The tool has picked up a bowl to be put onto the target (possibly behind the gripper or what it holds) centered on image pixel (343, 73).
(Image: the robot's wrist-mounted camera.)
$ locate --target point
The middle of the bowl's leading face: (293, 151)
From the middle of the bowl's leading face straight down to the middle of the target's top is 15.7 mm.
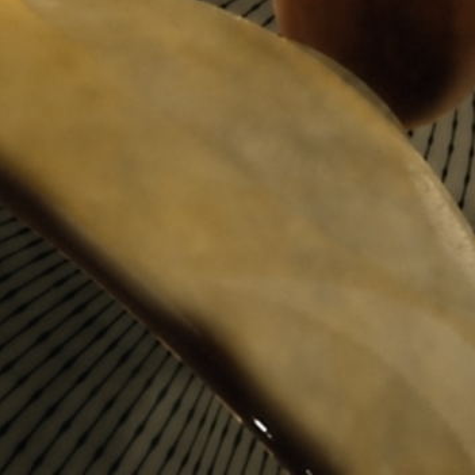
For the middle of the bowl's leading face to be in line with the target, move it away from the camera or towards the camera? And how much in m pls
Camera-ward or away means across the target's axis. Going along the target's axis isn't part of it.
0.0035 m towards
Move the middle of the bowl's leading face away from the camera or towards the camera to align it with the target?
towards
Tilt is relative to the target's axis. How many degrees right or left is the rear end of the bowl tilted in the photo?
5° left.
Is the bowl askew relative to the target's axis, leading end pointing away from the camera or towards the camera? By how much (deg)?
9° away
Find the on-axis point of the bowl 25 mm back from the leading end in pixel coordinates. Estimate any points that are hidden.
(211, 266)
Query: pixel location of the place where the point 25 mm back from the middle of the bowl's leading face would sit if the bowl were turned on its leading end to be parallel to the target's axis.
(219, 286)
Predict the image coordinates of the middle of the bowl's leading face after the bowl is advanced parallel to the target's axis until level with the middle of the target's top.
(332, 80)
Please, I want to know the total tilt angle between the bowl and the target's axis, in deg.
11
